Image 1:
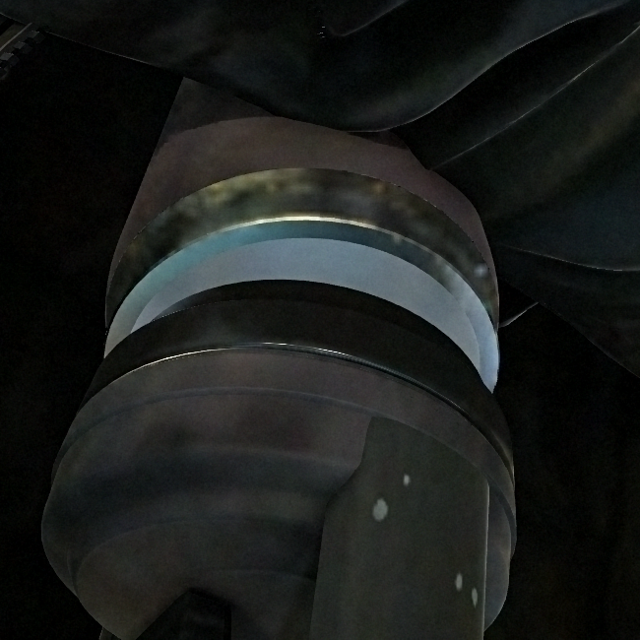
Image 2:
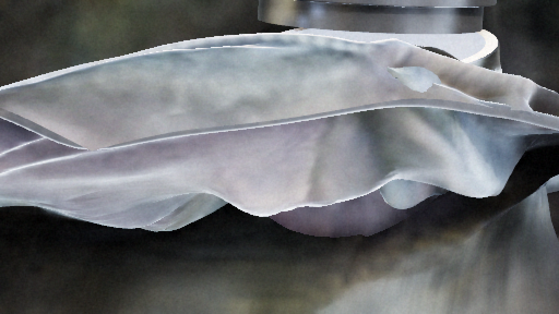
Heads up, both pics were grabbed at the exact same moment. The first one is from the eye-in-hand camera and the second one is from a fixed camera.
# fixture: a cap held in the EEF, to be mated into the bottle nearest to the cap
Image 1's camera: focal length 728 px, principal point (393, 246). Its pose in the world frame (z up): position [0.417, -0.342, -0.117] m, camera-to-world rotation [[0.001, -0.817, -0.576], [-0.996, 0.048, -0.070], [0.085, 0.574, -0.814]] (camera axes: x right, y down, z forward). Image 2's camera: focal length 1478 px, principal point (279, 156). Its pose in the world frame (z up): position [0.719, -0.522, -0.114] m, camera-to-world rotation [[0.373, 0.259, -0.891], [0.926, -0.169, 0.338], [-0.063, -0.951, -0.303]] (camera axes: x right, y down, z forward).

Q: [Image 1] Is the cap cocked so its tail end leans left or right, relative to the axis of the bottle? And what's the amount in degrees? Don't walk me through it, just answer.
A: Left, 8°
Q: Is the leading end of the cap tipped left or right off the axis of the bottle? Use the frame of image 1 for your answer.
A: Right
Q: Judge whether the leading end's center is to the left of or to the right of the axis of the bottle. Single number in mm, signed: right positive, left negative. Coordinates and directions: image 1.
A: 0
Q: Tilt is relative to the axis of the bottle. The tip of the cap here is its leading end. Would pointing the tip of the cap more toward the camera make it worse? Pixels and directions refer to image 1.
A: Yes
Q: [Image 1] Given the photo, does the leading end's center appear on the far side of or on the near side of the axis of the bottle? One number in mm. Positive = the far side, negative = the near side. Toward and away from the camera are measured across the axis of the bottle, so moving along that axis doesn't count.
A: 1
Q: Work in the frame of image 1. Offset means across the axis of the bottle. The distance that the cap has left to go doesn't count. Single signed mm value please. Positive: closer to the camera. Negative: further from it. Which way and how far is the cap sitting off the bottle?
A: -1
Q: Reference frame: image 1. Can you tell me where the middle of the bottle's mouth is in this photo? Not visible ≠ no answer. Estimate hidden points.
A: (306, 381)
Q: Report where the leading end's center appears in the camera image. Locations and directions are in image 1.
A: (308, 411)
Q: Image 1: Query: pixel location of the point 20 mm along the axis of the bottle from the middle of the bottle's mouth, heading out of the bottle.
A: (305, 463)
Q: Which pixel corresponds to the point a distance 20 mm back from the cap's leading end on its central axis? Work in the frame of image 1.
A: (289, 506)
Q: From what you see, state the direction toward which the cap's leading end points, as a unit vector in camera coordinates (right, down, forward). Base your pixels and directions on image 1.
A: [0.07, -0.65, 0.76]
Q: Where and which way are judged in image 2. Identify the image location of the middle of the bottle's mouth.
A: (372, 46)
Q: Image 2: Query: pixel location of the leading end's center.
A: (369, 23)
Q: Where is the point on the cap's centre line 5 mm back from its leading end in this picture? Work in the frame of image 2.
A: (370, 7)
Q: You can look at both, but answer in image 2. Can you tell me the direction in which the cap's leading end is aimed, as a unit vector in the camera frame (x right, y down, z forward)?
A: [-0.04, 0.99, 0.16]
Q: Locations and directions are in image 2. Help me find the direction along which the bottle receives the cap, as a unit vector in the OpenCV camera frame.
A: [0.06, 0.95, 0.30]
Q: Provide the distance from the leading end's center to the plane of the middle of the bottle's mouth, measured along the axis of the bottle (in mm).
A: 7 mm
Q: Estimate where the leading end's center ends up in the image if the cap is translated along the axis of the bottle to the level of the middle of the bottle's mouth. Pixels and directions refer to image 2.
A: (370, 45)
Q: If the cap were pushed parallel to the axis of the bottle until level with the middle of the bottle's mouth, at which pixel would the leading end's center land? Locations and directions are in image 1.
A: (308, 384)
